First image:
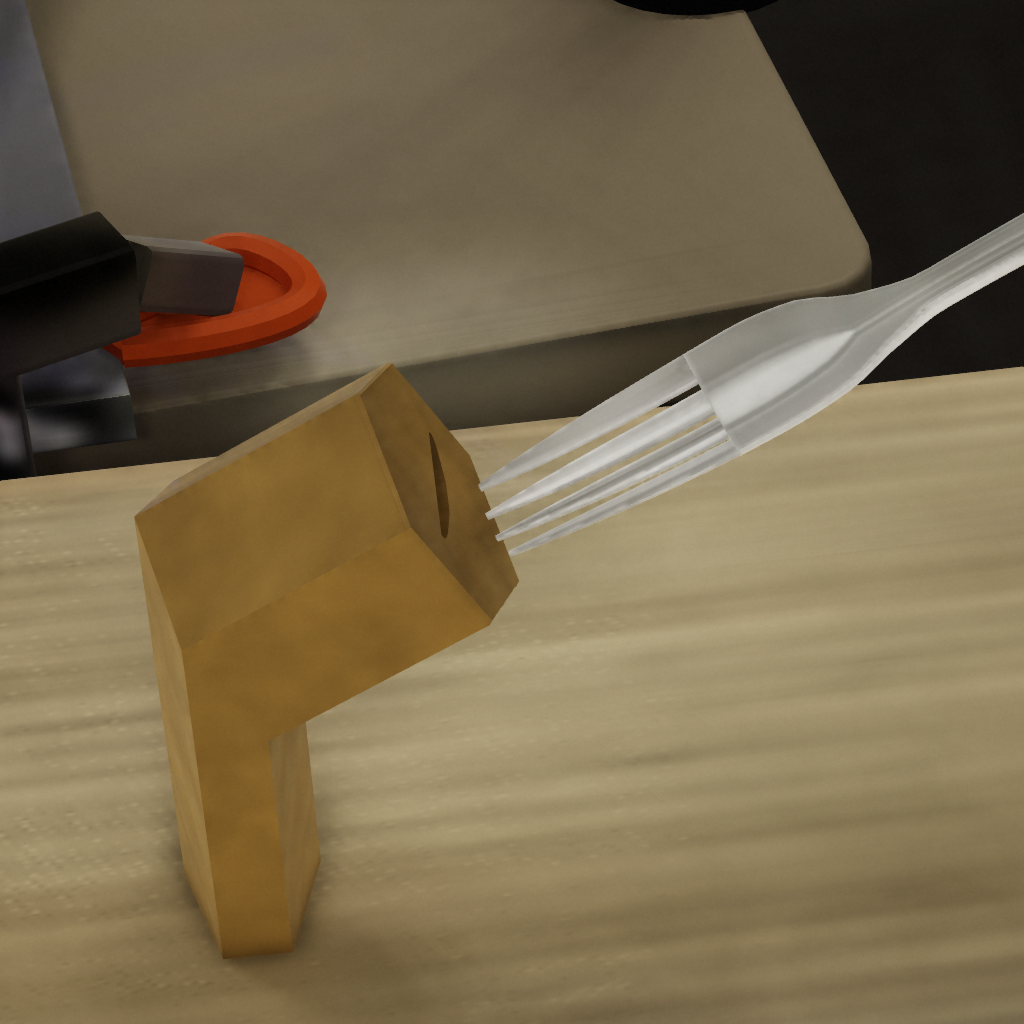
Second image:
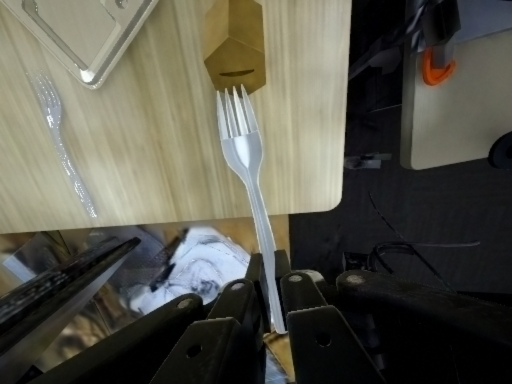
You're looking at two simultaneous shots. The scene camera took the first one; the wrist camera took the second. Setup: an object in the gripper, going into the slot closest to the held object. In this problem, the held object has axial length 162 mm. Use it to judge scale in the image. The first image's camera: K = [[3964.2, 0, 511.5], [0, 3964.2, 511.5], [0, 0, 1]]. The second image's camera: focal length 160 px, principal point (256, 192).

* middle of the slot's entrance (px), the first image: (441, 490)
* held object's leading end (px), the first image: (490, 525)
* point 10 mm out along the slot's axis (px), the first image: (500, 458)
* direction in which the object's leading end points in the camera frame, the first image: [-0.88, 0.46, 0.05]
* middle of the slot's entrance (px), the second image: (237, 73)
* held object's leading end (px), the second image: (229, 87)
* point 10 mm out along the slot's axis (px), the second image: (237, 86)
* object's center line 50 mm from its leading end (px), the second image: (244, 156)
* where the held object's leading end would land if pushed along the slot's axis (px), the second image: (229, 81)
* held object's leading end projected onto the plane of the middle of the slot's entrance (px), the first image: (463, 540)
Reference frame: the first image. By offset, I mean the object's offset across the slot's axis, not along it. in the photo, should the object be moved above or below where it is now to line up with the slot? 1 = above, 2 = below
1
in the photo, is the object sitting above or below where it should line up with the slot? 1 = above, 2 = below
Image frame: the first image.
2
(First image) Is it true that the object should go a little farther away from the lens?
Yes
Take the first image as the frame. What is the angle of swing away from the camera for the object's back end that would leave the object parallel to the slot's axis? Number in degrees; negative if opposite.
-13
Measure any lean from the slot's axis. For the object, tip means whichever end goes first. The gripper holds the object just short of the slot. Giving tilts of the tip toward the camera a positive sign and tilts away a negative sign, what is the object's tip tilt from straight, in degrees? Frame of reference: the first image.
+13°
